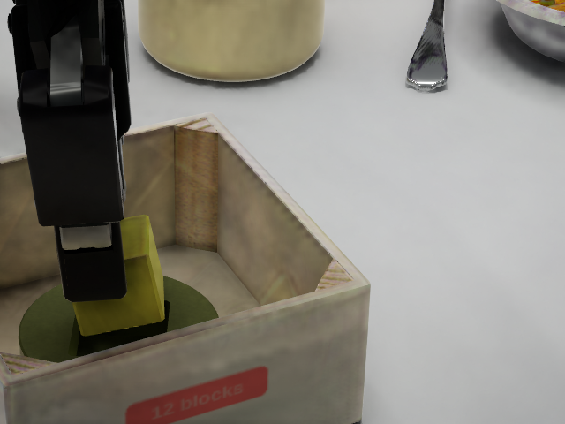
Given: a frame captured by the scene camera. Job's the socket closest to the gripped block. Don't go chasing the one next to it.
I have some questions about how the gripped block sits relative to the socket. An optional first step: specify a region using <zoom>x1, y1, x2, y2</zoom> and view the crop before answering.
<zoom>60, 204, 280, 424</zoom>
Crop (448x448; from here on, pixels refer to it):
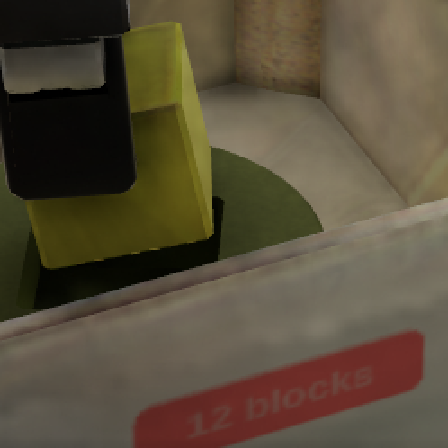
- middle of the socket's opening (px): (122, 251)
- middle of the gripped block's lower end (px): (129, 209)
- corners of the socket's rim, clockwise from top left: (36, 192), (224, 196), (212, 314), (14, 309)
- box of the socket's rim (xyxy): [14, 192, 224, 314]
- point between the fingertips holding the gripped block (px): (74, 135)
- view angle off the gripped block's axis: 58°
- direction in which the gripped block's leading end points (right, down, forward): [0.17, 0.85, 0.50]
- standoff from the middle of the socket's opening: 0.96 cm
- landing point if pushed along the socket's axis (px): (130, 253)
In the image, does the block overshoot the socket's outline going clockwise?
No.
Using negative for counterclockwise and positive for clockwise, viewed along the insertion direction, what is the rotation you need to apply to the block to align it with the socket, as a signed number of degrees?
+5°
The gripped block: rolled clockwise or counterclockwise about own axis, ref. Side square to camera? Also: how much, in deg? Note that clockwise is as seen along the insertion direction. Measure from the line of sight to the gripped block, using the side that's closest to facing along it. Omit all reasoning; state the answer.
clockwise, 8°
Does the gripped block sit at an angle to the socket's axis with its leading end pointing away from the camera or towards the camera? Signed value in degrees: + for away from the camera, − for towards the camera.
-4
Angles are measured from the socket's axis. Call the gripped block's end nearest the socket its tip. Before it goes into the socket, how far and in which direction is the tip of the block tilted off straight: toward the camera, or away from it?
4° toward the camera
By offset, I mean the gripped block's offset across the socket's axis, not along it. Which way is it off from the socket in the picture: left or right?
Right
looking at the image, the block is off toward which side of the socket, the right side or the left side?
the right side
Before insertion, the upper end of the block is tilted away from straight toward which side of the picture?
Left
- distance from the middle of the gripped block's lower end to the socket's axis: 0.16 cm
